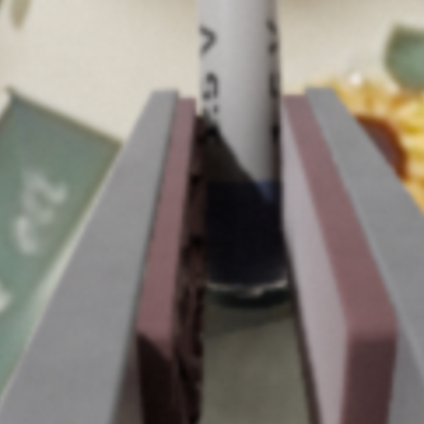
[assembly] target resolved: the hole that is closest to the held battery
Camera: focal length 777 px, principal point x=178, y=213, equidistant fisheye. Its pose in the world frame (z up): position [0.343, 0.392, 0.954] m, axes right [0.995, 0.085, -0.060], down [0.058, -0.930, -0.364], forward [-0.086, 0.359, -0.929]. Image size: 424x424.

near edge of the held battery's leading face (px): x=247, y=301
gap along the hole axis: 1 mm
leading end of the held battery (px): x=247, y=294
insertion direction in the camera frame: [0.03, 0.98, 0.19]
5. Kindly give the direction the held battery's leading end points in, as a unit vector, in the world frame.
[0.09, -0.91, -0.42]
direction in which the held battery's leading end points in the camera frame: [0.03, 1.00, 0.05]
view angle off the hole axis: 73°
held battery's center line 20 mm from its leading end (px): x=242, y=133
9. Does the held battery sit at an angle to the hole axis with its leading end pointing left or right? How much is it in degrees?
1° right
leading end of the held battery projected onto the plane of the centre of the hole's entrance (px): x=247, y=304
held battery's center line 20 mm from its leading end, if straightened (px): x=244, y=134
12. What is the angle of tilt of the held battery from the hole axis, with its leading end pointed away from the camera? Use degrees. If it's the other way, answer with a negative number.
-8
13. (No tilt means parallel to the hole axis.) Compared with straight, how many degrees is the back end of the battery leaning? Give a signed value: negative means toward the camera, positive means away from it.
+8°
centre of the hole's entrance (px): x=248, y=296
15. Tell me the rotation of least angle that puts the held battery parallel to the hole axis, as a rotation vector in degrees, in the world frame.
[8, 1, 0]
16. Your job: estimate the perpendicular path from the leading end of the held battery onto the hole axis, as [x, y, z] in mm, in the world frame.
[0.2, 1.8, -2.8]
